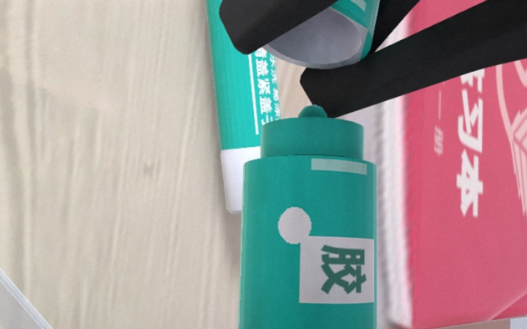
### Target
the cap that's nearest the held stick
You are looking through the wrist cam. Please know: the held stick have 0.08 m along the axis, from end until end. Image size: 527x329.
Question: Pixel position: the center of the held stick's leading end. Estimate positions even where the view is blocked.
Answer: [312, 105]
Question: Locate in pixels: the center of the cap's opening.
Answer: [309, 35]
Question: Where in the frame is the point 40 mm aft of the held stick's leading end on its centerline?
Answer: [310, 318]
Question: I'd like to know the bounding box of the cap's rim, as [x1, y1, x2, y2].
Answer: [258, 3, 360, 63]
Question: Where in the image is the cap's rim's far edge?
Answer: [304, 62]
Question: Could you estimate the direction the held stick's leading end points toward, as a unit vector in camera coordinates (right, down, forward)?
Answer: [0.02, -0.99, 0.16]
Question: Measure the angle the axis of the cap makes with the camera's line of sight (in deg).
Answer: 57°
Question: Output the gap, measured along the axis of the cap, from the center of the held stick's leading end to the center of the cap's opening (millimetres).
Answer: 15 mm
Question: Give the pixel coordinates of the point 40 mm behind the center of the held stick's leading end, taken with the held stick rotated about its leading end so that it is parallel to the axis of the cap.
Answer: [268, 313]
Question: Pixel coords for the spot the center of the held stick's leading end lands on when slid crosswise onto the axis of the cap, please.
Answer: [294, 102]
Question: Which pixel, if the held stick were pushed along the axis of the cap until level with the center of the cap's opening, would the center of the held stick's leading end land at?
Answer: [326, 38]
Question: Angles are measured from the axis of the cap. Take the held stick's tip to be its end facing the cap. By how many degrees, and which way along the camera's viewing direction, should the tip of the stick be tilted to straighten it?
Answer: 10° away from the camera
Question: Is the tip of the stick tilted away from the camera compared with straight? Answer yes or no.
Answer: no
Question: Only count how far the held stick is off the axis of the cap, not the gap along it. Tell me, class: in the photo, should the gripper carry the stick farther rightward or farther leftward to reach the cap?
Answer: It should carry it farther leftward.
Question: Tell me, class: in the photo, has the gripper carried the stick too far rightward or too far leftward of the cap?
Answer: It has carried it too far rightward.
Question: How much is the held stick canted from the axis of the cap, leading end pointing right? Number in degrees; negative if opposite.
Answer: -11
